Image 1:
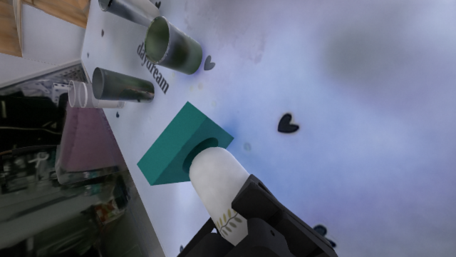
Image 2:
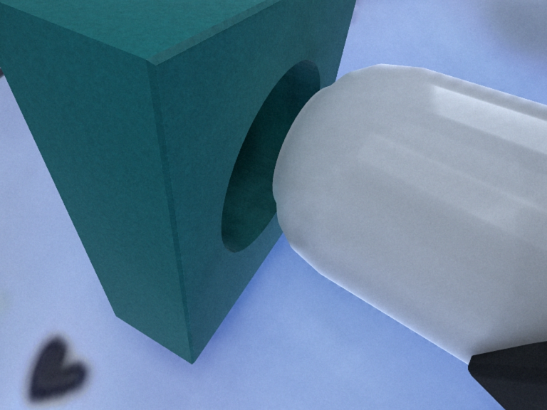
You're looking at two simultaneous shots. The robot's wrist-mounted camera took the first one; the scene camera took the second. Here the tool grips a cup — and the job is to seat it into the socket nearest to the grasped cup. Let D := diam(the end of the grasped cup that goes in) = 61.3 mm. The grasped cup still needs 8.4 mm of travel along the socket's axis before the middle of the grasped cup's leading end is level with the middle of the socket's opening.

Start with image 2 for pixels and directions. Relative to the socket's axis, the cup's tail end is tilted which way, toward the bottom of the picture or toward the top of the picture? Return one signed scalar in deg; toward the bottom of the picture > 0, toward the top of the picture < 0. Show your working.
Leading end at [308, 149]
50 mm back along its center line: [477, 226]
If it were straight, that would be at [476, 218]
The difference has a component of 7.8 px toward the bottom of the picture
At about 3.9 px/mm, that's 7.8 / 3.9 = 2.0 mm
Its tail end leans asin(2.0 / 50) = 2° that way, so its leading end points toward the top of the picture
Answer: +2

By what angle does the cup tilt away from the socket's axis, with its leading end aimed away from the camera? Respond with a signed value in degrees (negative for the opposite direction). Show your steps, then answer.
Leading end at [308, 149]
50 mm back along its center line: [477, 226]
If it were straight, that would be at [476, 218]
The difference has a component of 6.8 px nearer to the camera
At about 1.06 px/mm, that's 6.8 / 1.06 = 6.4 mm
Its tail end leans asin(6.4 / 50) = 7° that way, so its leading end points further from the camera
Answer: +7

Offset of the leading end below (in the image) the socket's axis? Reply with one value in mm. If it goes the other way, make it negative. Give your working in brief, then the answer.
Leading end at [308, 149], socket at [276, 162]
Gap along the axis ≈ 8.4 mm
Pushed straight in, it lands at [283, 138]
Its miss has a component of 24.4 px toward the top of the picture
Scale that way ≈ 3.2 px/mm
Offset = 24.4 / 3.2 = 7.6 mm
Answer: -7.6

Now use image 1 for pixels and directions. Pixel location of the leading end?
[204, 157]

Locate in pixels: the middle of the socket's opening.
[201, 155]

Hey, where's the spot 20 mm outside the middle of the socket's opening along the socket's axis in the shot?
[211, 164]

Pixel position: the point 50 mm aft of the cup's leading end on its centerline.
[226, 188]

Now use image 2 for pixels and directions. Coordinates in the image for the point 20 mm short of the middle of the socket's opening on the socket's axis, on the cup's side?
[334, 187]

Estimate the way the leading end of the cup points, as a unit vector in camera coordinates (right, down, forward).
[-0.82, -0.45, 0.36]

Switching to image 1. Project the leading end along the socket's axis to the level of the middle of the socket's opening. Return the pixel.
[200, 153]

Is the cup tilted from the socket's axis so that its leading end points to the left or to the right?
Right

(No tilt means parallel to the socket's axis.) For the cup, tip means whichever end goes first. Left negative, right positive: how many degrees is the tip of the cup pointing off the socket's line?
8°
